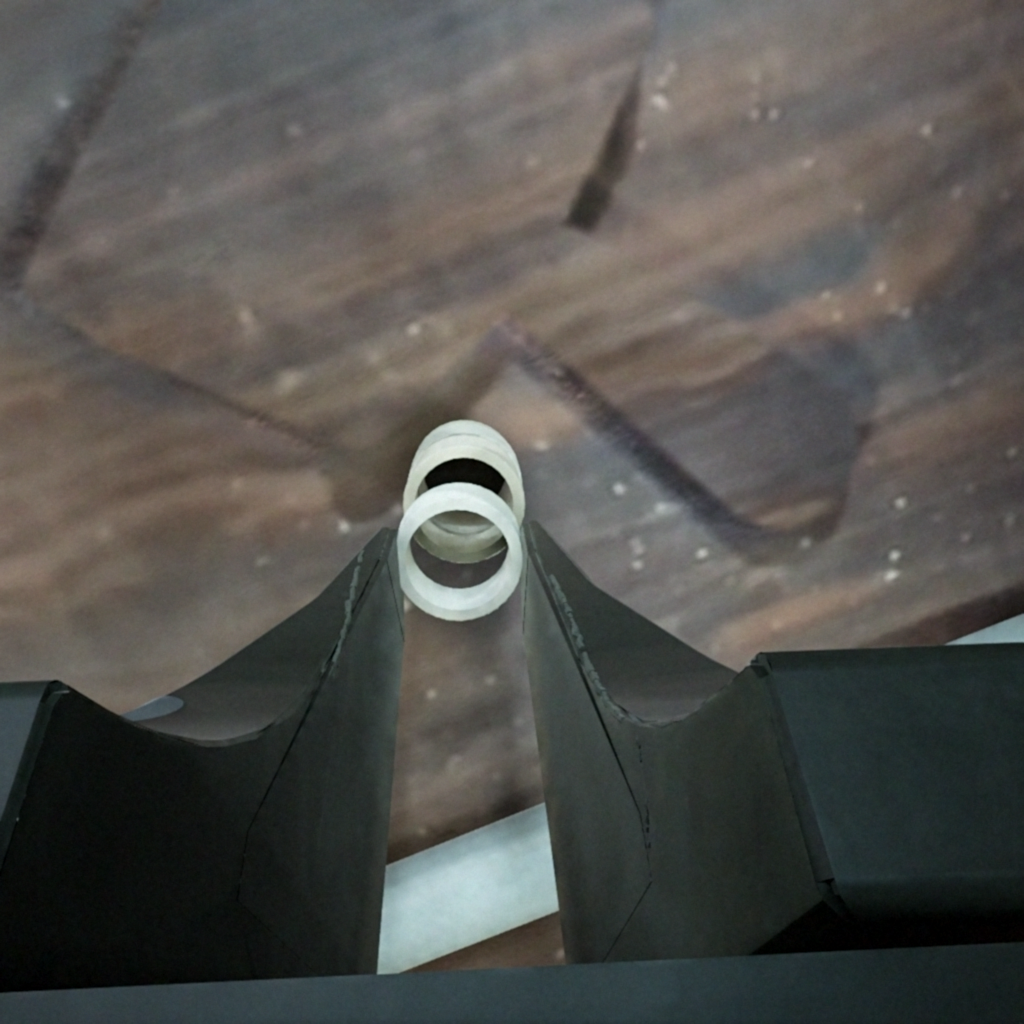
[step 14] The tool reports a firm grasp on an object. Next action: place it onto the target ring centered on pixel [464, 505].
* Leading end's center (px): (459, 542)
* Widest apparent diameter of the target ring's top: 122 px
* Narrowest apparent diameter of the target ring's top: 116 px
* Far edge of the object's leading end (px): (457, 599)
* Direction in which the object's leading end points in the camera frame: [-0.04, -0.26, 0.96]
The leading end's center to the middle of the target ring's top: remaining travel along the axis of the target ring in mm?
Unclear from nearly end-on: about 0 to 11 mm. A side view would settle it.
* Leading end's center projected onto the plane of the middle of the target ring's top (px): (459, 538)
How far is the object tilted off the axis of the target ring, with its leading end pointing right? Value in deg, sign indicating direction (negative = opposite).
0
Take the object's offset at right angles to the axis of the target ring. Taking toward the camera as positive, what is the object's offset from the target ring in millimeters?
-6.0 mm
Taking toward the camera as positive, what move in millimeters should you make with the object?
6.0 mm
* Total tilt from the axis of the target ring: 0 degrees
